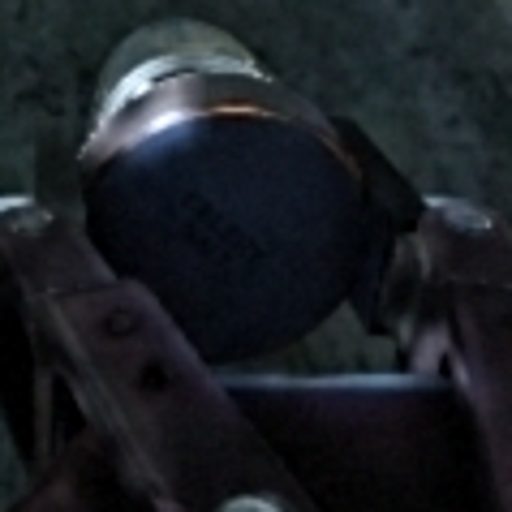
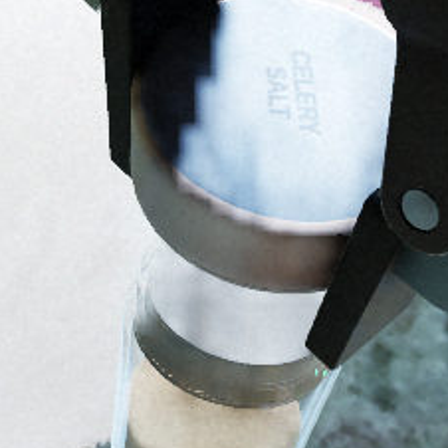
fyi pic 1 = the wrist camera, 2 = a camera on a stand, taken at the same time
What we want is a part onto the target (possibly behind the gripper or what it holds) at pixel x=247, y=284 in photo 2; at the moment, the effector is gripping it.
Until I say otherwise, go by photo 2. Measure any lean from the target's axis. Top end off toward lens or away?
toward
